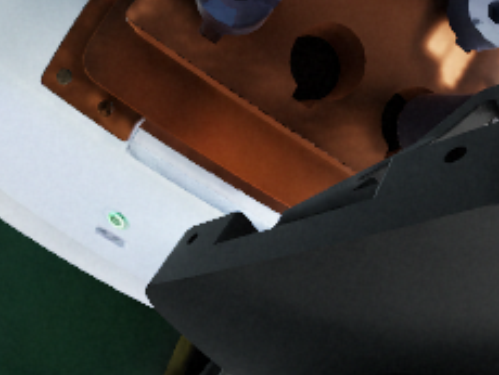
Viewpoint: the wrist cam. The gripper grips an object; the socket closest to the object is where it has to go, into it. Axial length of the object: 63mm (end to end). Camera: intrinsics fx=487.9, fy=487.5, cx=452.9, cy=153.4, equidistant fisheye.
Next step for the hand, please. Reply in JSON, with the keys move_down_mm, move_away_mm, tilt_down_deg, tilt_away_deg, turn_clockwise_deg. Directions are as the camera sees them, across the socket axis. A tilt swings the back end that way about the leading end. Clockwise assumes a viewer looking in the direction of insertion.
{"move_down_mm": -0.1, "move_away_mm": -2.8, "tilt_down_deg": -1, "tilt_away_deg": -7, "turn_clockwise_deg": 0}
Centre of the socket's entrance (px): (413, 128)
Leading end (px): (427, 130)
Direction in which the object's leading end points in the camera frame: [-0.59, -0.11, 0.80]
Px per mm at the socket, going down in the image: 2.5
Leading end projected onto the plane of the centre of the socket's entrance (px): (420, 129)
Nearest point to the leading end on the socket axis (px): (421, 129)
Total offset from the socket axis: 3 mm
